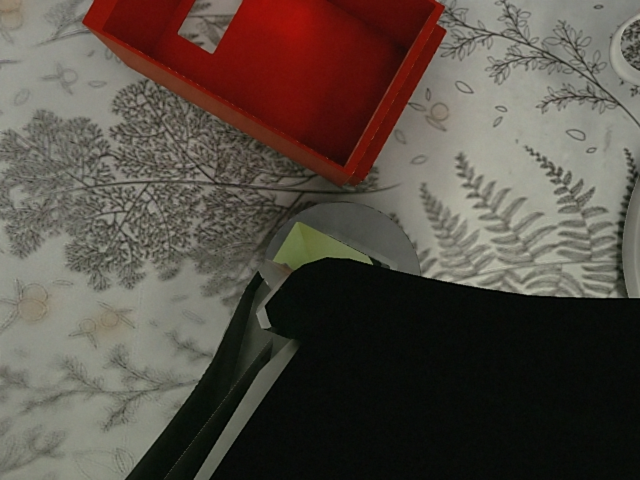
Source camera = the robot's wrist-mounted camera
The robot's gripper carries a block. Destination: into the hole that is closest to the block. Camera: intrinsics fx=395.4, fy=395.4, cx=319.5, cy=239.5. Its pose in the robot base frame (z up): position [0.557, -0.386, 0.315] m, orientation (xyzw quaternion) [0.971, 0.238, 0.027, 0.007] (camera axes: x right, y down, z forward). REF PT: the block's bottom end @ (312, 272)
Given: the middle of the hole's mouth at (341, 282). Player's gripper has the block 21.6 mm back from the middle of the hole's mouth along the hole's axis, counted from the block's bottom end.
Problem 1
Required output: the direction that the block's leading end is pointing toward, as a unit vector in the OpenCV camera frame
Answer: [-0.17, -0.41, 0.90]
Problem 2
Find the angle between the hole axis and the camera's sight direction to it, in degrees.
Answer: 9.7
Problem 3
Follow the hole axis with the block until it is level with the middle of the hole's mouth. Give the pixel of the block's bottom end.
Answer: (310, 265)
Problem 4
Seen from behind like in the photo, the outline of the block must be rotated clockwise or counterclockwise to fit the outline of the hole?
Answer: counterclockwise
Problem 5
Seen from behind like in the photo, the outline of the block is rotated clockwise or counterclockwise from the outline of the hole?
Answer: clockwise
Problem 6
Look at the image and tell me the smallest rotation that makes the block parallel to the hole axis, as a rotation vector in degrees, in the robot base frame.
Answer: [-17, -17, 0]
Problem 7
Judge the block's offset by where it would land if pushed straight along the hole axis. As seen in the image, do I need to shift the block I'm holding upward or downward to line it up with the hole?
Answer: downward
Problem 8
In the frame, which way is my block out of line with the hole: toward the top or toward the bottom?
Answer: top
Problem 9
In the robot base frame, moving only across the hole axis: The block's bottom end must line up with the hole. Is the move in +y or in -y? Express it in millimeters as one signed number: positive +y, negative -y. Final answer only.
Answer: 0
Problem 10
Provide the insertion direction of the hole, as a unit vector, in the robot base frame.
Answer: [0.00, 0.00, -1.00]
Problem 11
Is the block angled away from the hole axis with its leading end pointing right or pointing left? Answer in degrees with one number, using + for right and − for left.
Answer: -7.1
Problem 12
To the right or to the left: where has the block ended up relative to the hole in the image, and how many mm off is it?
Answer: To the left, 11 mm
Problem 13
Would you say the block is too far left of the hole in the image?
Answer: Yes
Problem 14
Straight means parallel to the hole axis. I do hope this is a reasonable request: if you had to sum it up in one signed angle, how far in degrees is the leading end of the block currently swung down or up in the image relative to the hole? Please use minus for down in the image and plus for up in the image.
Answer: +22.8°
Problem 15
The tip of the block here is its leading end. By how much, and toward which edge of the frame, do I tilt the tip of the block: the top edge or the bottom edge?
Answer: 22.8° toward the bottom edge
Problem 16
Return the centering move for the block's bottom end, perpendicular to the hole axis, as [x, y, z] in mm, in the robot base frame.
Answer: [12.5, -0.2, 0.0]
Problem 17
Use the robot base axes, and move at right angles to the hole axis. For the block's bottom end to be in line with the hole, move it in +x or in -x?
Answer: +x
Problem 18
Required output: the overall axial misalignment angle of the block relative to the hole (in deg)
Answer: 24.0
